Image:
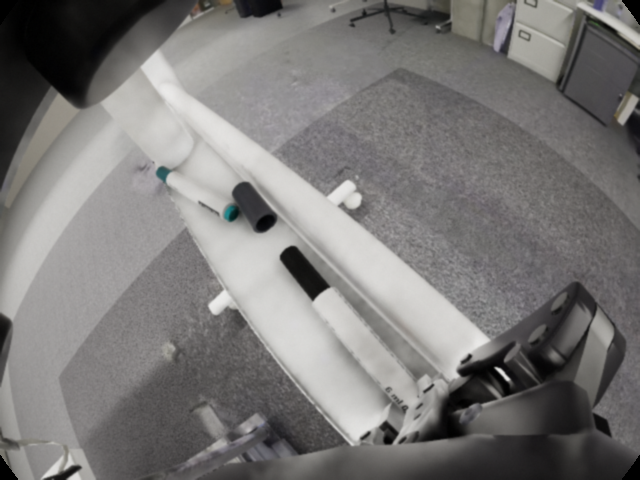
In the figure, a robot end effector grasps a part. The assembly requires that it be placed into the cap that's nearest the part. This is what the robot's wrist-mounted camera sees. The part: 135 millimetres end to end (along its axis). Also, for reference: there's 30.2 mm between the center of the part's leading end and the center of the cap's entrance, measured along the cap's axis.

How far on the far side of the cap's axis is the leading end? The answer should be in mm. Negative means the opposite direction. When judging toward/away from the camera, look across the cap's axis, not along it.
2

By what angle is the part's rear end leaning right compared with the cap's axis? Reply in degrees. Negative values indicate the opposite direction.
1
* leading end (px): (288, 253)
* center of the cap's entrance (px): (265, 222)
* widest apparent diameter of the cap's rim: 21 px
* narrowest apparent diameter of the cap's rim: 13 px
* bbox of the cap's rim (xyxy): [255, 214, 274, 230]
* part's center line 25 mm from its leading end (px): (310, 280)
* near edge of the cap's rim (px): (261, 217)
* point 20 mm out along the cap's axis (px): (279, 241)
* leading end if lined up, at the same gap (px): (287, 252)
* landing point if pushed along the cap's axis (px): (266, 223)
